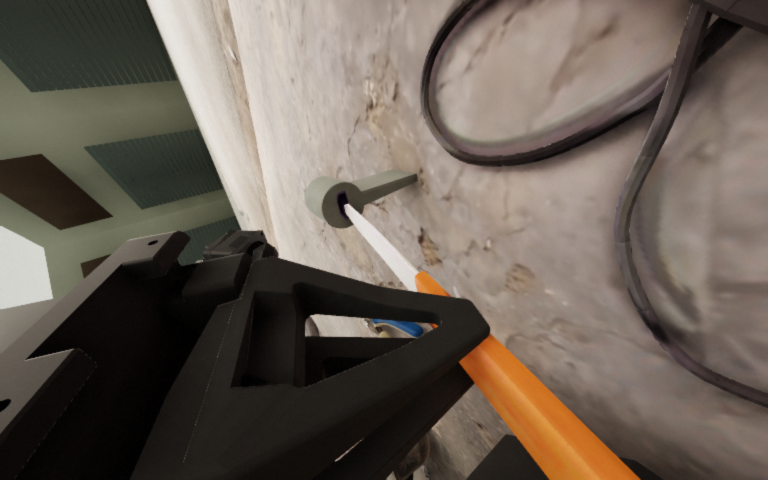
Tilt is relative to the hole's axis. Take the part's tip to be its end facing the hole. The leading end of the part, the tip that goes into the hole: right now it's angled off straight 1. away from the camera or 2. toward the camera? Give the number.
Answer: 1
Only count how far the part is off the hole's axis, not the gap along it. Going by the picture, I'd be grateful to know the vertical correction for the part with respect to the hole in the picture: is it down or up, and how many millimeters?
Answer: Up, 1 mm
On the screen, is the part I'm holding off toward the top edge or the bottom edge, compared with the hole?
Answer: bottom
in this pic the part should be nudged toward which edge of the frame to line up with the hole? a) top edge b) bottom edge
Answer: a
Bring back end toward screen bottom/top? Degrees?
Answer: Toward screen top, 10°
